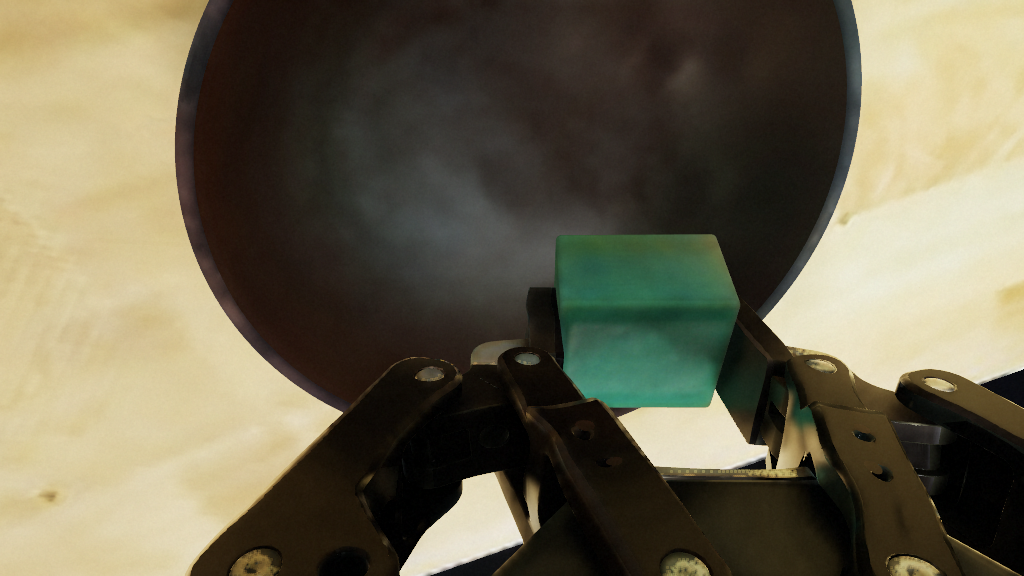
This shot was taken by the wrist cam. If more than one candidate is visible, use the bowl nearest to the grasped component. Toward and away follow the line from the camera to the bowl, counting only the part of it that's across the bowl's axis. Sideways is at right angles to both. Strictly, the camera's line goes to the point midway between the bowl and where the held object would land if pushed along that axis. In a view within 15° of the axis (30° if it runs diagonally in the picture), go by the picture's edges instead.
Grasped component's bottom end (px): (627, 287)
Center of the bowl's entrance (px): (546, 210)
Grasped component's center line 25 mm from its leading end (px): (640, 357)
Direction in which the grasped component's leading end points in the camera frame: [0.01, -0.67, 0.75]
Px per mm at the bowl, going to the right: 4.0
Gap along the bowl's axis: 6.9 mm
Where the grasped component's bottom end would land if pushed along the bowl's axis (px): (619, 273)

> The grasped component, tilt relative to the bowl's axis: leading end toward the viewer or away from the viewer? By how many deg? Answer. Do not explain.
0°

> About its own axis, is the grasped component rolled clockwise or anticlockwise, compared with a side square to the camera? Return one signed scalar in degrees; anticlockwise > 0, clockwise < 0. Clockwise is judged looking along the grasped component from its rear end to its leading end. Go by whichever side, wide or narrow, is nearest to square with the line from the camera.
-14

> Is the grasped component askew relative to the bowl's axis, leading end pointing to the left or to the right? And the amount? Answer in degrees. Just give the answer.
Right, 13°

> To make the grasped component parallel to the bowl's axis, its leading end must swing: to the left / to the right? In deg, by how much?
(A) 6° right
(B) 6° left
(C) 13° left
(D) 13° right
C

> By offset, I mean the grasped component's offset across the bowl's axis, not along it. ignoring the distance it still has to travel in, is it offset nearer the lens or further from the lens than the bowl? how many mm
further from the lens, 29.3 mm

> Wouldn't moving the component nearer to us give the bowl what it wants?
Yes

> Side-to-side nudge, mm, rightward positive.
-8.8 mm

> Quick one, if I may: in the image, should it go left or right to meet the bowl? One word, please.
left

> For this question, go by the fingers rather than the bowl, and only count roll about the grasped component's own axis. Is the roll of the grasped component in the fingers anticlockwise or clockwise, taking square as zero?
Anticlockwise
